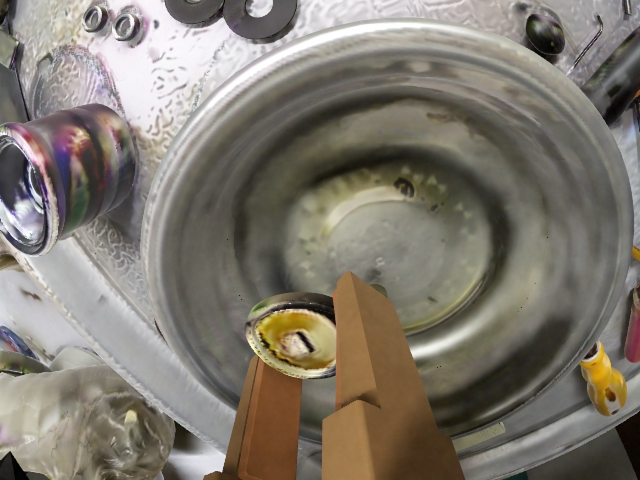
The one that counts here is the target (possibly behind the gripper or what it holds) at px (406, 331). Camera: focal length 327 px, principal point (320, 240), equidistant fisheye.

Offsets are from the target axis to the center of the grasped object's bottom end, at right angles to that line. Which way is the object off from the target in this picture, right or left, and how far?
Left, 26 mm
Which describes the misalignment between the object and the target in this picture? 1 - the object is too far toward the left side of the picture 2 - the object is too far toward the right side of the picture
1
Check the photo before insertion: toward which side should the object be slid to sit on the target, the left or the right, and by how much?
The right, 26 mm
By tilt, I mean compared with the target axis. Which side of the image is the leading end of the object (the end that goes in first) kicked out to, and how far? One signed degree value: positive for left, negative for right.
4°
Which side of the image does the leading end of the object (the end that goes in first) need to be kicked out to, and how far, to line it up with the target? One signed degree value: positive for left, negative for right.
-4°
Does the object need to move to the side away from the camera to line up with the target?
Yes
